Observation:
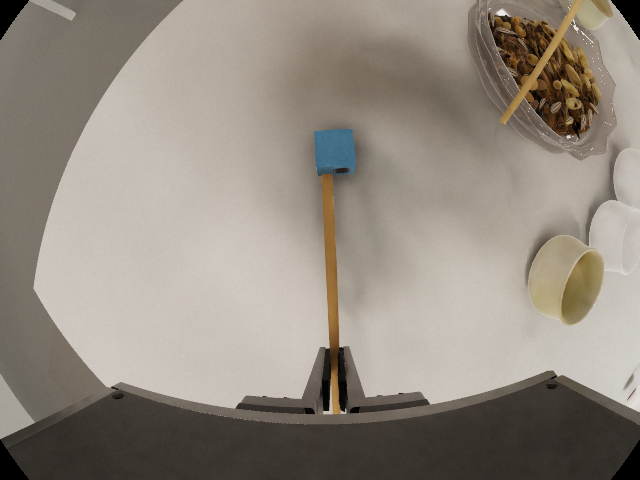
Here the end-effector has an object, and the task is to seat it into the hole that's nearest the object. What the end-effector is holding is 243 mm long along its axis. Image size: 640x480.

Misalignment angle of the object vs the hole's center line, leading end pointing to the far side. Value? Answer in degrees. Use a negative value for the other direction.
-3
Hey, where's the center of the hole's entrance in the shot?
(341, 170)
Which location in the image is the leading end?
(326, 174)
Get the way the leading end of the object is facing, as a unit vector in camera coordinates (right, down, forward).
[-0.05, -1.00, 0.00]
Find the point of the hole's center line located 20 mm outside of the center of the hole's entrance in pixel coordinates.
(343, 202)
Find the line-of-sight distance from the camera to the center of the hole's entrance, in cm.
16.2 cm
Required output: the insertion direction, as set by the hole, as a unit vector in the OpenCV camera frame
[-0.05, -1.00, 0.06]
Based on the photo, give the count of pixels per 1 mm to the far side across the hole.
0.5
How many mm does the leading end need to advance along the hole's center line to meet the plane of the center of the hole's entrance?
1 mm
